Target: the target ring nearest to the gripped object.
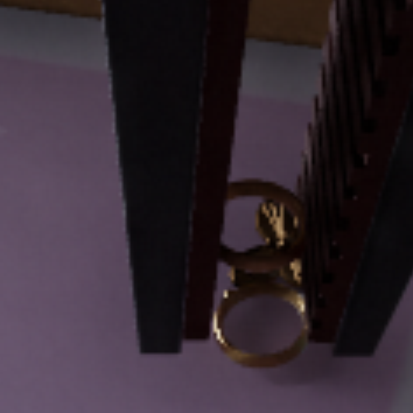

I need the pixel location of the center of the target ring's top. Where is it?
(259, 317)

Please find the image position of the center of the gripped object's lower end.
(256, 231)

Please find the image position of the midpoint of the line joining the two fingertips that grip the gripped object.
(255, 252)

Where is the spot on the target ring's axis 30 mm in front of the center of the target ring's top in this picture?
(249, 138)

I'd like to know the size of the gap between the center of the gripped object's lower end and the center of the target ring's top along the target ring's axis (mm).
16

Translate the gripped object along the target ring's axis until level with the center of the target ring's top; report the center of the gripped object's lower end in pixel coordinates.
(261, 317)

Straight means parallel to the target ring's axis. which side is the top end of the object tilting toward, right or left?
right

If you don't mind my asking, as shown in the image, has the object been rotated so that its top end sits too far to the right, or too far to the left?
Its top end sits 8.5° too far to the right.

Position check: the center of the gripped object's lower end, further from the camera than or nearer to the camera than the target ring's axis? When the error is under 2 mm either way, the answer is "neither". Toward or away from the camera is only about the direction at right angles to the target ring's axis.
neither

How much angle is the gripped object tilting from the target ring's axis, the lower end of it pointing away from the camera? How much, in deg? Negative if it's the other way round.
-2.2

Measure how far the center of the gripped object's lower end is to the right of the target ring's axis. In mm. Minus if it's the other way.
0
